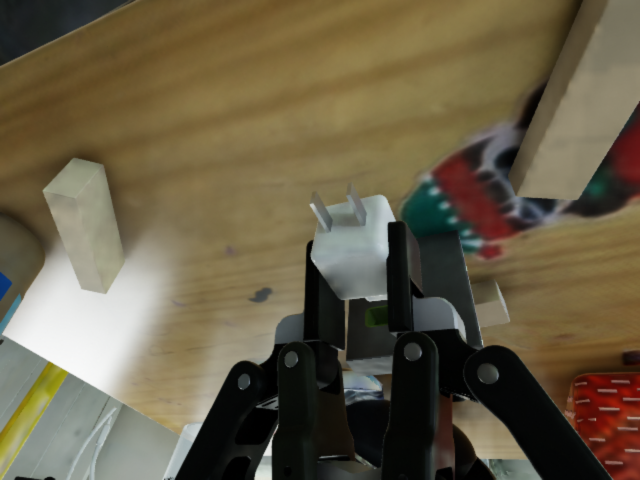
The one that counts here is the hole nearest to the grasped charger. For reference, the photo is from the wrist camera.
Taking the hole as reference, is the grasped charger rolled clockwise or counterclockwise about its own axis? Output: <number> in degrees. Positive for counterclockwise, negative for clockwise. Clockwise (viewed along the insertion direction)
-4

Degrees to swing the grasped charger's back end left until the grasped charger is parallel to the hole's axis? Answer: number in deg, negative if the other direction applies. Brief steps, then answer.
Leading end at [384, 293]
50 mm back along its center line: [338, 208]
If it were straight, that would be at [340, 206]
The difference has a component of 2.6 px left
At about 3.04 px/mm, that's 2.6 / 3.04 = 0.9 mm
Its back end leans asin(0.9 / 50) = 1° that way, so its leading end points right
Final answer: -1

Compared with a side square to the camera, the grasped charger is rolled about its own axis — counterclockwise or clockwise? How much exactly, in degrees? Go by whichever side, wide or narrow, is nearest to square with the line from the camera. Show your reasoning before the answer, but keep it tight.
Across its leading end, its midline runs from [367, 295] to [402, 291]
Square to the camera, that would run from [368, 301] to [400, 285]
So it's rolled about 25° clockwise
Final answer: clockwise, 25°

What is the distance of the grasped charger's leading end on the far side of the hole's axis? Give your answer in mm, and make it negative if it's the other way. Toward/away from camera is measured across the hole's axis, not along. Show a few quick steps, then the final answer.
Leading end at [384, 293], hole at [384, 315]
Gap along the axis ≈ 17.0 mm
Pushed straight in, it lands at [395, 315]
Its miss has a component of 5.3 px closer to the camera
Scale that way ≈ 1.88 px/mm
Offset = 5.3 / 1.88 = 2.8 mm
Final answer: -2.8
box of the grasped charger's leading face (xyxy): [366, 283, 402, 303]
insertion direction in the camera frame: [0.40, 0.66, 0.64]
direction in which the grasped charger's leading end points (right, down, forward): [0.41, 0.65, 0.64]
